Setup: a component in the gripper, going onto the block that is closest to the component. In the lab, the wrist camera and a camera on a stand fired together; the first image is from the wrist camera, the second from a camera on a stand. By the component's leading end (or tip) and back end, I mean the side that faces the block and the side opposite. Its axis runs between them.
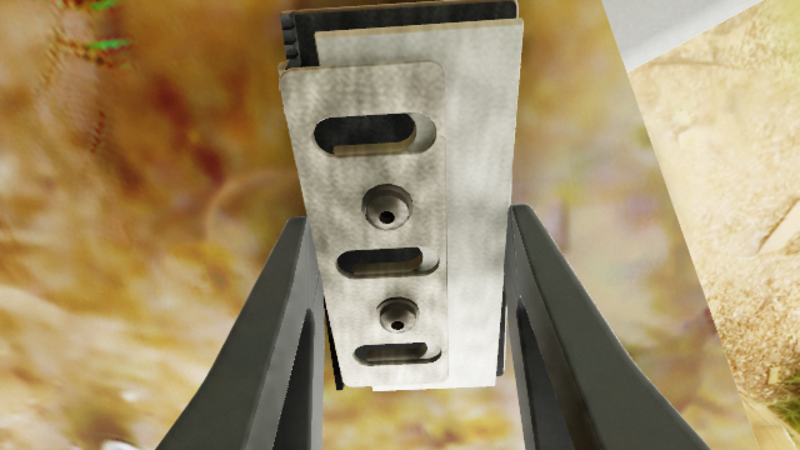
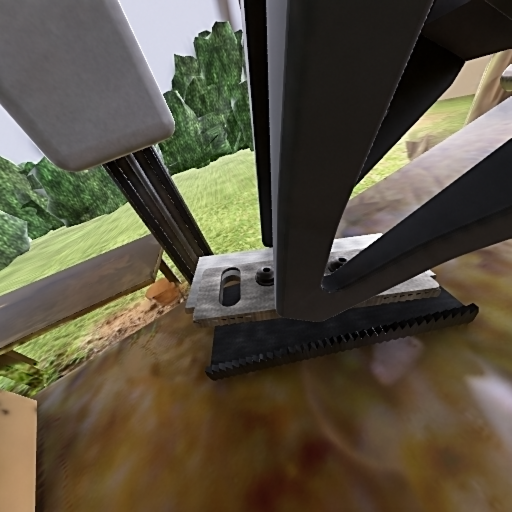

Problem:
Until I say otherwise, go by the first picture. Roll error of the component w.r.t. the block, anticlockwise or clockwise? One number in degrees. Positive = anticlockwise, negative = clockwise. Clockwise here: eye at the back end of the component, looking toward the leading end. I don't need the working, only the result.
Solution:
-1
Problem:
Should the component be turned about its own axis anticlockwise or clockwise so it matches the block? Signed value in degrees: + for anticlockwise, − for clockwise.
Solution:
1
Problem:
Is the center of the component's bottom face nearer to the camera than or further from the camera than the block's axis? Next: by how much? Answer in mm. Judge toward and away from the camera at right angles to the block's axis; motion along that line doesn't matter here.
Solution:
2.1 mm nearer
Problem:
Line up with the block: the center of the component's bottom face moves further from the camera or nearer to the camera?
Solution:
Further
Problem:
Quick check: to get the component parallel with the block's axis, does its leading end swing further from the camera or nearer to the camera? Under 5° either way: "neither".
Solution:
Further
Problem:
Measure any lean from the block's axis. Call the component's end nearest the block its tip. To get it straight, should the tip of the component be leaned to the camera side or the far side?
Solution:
Lean it 11° to the far side.
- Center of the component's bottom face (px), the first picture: (411, 247)
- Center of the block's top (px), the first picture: (411, 225)
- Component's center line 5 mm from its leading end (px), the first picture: (412, 264)
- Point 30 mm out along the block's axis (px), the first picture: (411, 305)
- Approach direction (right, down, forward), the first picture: [0.02, -0.44, 0.90]
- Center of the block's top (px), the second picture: (311, 297)
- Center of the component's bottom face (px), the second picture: (301, 275)
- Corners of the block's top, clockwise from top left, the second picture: (217, 289), (383, 239), (475, 311), (209, 379)
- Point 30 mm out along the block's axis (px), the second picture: (299, 239)
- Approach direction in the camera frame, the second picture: [0.30, 0.76, 0.58]
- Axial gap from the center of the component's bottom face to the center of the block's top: 13.8 mm
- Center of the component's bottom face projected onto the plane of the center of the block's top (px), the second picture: (306, 298)
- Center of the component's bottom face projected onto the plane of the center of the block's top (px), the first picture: (411, 216)
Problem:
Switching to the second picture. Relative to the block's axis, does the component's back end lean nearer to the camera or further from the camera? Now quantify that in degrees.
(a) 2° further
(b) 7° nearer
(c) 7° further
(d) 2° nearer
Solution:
a
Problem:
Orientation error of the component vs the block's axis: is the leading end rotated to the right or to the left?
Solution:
Left
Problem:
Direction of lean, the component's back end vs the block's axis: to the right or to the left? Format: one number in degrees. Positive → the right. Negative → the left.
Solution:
11
